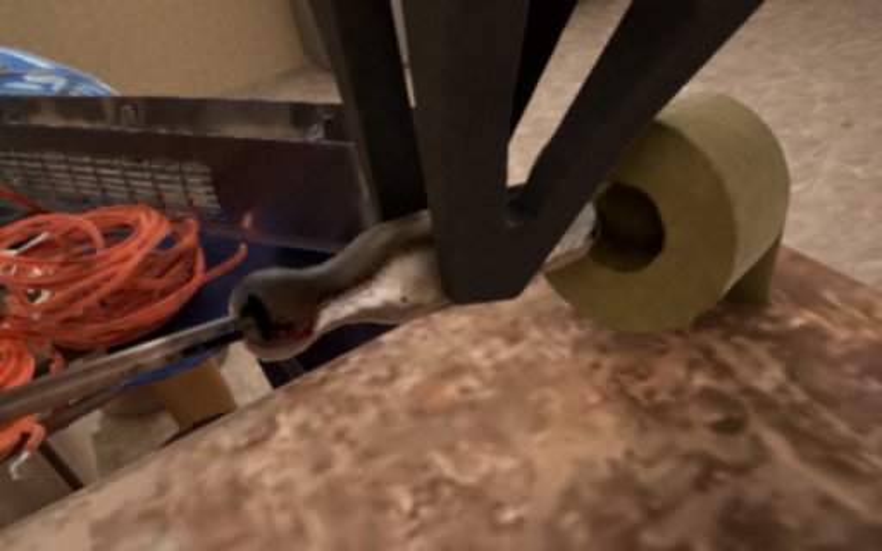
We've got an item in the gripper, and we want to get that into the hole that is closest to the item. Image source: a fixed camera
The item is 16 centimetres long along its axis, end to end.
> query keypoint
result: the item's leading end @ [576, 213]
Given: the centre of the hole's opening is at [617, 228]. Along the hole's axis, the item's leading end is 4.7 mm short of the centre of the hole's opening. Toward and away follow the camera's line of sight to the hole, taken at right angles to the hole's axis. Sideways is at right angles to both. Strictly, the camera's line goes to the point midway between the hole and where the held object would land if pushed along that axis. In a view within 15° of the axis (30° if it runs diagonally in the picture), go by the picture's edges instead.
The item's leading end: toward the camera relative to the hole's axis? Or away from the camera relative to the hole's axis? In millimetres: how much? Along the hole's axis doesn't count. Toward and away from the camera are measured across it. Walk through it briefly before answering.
Leading end at [576, 213], hole at [617, 228]
Gap along the axis ≈ 4.7 mm
Pushed straight in, it lands at [587, 207]
Its miss has a component of 14.0 px away from the camera
Scale that way ≈ 4.24 px/mm
Offset = 14.0 / 4.24 = 3.3 mm
=> 3.3 mm away
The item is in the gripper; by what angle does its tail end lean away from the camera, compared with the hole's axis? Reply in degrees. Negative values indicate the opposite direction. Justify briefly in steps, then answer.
If it were straight, the item would be seen about 35° from end-on
It's seen about 47° from end-on
Its tail end leans 47 - 35 = 12° away from the camera, so its leading end points toward the camera
=> 12
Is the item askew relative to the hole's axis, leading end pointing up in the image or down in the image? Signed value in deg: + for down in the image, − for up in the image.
8
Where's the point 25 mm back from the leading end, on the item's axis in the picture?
[478, 246]
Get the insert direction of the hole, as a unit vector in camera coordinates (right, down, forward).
[0.66, -0.34, 0.67]
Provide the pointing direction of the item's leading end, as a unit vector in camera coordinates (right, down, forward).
[0.82, -0.29, 0.49]
